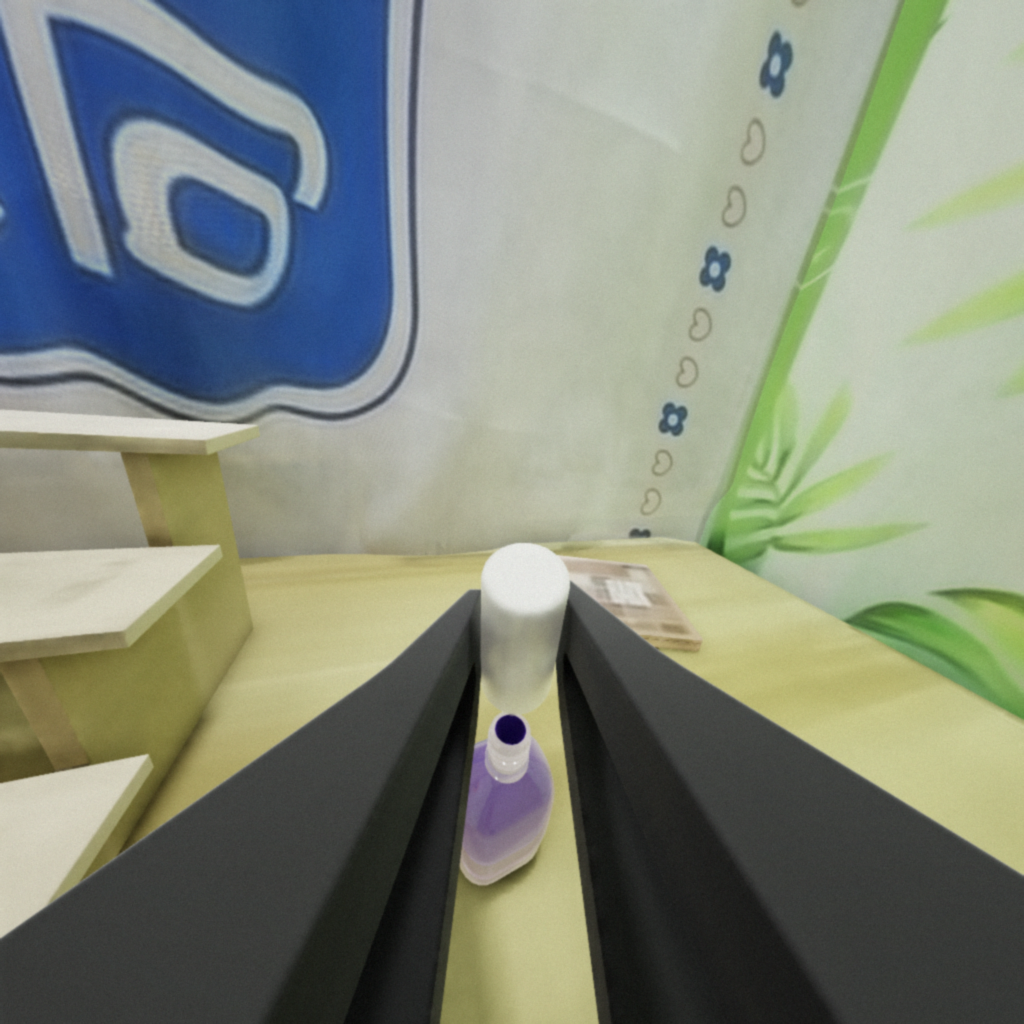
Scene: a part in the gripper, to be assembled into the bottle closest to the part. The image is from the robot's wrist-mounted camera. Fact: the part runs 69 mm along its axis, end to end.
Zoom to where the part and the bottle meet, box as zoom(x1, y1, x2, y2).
zoom(410, 640, 590, 820)
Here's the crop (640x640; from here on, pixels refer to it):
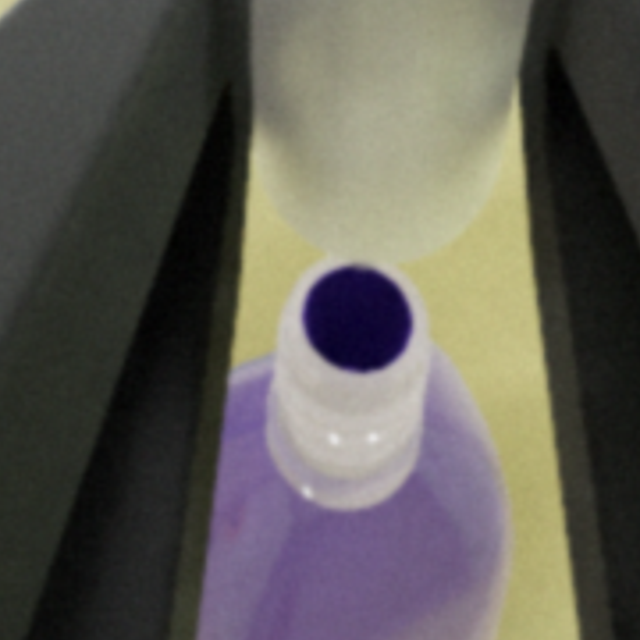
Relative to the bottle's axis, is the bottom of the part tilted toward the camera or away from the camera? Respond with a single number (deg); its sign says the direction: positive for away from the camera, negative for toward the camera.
+24
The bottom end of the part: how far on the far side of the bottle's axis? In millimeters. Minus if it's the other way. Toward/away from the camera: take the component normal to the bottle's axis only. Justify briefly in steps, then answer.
Bottom at (364, 249), bottle at (357, 315)
Gap along the axis ≈ 3.6 mm
Pushed straight in, it lands at (360, 280)
Its miss has a component of 35.6 px away from the camera
Scale that way ≈ 11.17 px/mm
Offset = 35.6 / 11.17 = 3.2 mm
Answer: +3.2
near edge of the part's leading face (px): (361, 275)
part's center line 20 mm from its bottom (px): (372, 163)
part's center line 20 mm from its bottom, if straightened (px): (389, 64)
